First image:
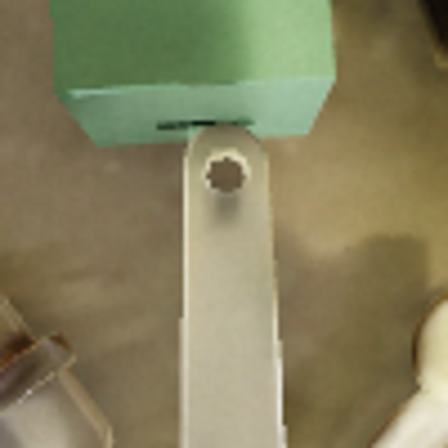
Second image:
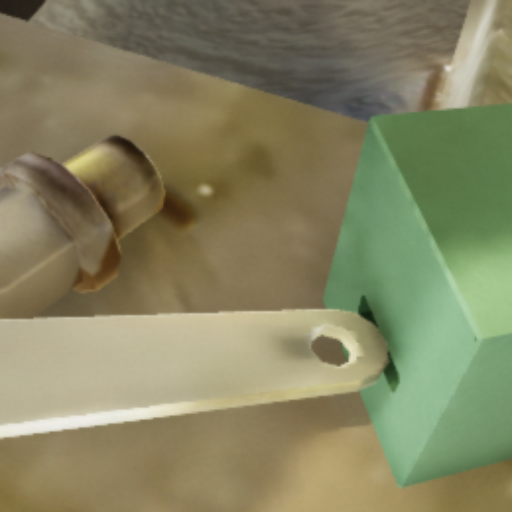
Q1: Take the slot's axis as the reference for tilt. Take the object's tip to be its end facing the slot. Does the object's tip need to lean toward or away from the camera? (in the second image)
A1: It needs to lean toward the camera.
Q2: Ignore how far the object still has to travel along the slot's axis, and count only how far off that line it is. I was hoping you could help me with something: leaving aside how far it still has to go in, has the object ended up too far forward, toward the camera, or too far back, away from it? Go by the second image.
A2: forward
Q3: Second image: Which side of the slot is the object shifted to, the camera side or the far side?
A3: The camera side, 5.6 mm.
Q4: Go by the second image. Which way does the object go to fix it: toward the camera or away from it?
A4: Away from the camera, 5.6 mm.
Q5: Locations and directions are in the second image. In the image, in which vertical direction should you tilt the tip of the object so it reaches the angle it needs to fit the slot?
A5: Up
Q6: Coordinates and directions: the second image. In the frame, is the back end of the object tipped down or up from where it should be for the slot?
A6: up
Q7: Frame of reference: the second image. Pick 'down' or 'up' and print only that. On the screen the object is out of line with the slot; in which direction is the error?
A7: down
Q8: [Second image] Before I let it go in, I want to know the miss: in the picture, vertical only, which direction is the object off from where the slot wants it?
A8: Down
